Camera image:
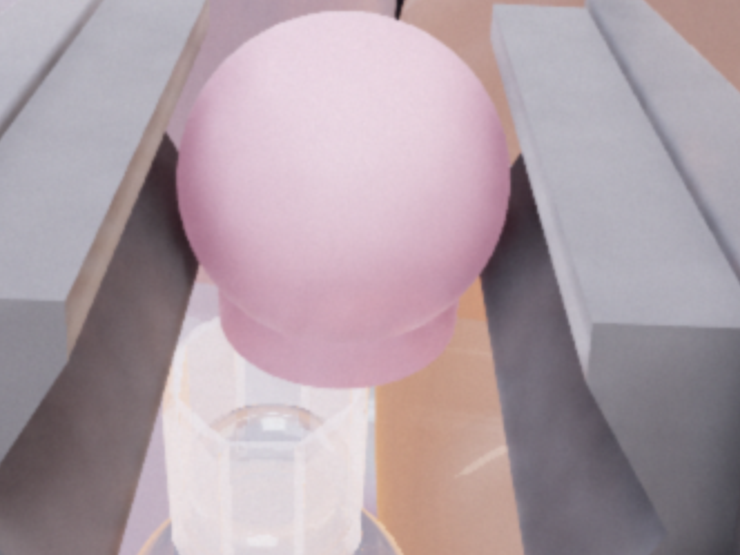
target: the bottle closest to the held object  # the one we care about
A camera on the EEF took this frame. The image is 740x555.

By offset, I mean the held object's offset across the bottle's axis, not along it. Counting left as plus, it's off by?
-5.8 mm
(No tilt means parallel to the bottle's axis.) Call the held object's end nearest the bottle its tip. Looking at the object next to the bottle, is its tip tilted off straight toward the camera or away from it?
Its tip is tilted off toward the camera.
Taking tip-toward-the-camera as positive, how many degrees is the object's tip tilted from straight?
8 degrees
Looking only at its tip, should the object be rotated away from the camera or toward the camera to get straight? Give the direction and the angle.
Away from the camera, 8°
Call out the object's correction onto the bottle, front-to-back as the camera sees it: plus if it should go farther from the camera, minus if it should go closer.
+2.9 mm
